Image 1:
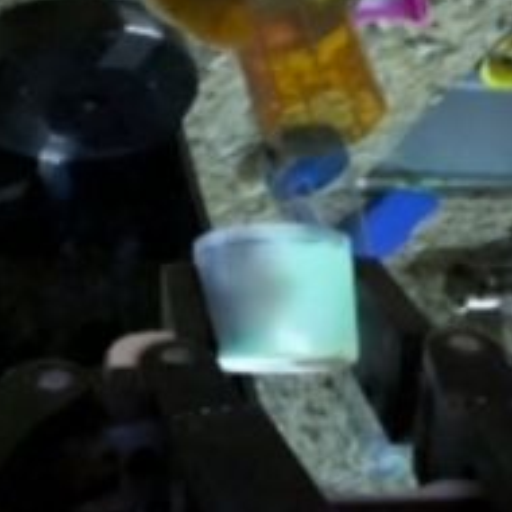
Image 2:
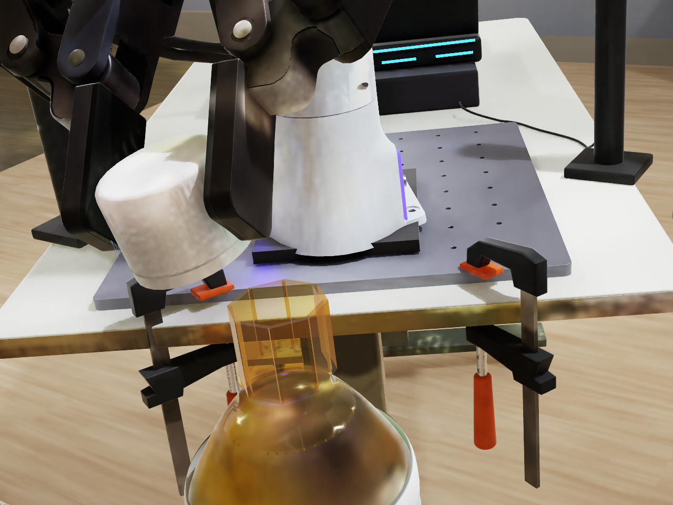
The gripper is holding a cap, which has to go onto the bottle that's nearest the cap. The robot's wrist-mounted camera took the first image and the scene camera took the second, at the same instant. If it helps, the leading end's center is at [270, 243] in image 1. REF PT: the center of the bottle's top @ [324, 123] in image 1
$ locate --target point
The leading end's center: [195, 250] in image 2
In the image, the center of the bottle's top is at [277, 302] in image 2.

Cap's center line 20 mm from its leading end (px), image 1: [274, 340]
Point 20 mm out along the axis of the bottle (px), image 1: [351, 207]
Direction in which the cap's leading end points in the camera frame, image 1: [0.02, -0.95, 0.32]
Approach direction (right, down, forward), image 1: [-0.16, -0.87, 0.46]
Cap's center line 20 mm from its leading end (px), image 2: [160, 181]
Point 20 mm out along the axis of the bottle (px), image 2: [265, 233]
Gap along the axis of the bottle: 2.03 cm
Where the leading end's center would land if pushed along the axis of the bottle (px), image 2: [209, 321]
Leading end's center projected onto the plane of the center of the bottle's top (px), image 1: [248, 160]

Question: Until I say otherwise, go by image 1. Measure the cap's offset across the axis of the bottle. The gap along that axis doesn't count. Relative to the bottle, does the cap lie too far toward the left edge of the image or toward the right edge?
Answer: It lies too far toward the left edge.

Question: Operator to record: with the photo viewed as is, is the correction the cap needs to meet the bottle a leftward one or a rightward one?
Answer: Rightward

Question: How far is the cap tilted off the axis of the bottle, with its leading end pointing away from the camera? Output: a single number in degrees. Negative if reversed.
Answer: -6

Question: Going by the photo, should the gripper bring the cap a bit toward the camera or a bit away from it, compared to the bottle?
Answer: A bit toward the camera, 6.0 mm.

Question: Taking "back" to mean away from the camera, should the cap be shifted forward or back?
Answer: forward

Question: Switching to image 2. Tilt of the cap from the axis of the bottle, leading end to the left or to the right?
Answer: Right

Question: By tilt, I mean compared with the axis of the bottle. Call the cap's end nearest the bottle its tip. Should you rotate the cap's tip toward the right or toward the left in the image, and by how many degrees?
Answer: Toward the left, 13°

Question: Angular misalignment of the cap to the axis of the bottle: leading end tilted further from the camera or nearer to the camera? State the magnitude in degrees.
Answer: Further, 4 deg

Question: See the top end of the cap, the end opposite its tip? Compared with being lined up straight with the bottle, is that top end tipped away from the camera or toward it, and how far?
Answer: Toward the camera, 4 degrees.
